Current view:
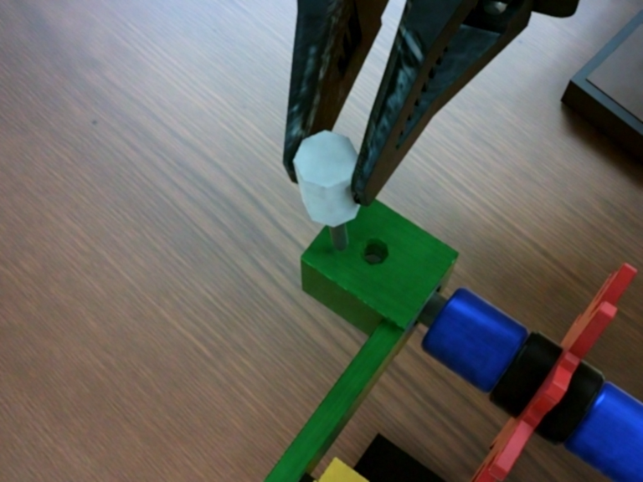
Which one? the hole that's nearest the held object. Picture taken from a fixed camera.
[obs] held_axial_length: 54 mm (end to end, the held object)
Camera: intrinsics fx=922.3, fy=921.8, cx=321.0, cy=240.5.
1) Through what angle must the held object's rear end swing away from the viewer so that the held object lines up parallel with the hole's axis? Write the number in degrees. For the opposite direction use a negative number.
0
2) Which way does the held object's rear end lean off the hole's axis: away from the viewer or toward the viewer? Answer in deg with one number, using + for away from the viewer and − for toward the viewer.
0
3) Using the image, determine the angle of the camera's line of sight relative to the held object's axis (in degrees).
23°
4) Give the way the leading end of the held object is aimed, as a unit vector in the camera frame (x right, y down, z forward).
[0.08, 0.39, 0.92]
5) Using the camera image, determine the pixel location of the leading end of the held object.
(341, 248)
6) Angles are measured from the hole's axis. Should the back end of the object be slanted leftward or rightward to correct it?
It should be slanted rightward.
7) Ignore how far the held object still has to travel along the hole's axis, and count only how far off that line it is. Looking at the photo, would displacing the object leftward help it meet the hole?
No
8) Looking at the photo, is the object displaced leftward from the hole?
Yes
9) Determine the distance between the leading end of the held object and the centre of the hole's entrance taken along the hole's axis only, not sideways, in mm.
2.3 mm
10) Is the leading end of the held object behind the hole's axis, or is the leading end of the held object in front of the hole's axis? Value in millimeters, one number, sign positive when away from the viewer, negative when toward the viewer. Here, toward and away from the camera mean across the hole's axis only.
-1.1
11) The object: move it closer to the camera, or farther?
Farther
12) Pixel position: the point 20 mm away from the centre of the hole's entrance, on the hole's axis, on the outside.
(378, 223)
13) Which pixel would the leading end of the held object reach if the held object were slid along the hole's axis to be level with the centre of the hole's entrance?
(341, 251)
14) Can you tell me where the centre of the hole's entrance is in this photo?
(373, 251)
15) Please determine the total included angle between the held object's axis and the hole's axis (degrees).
5°
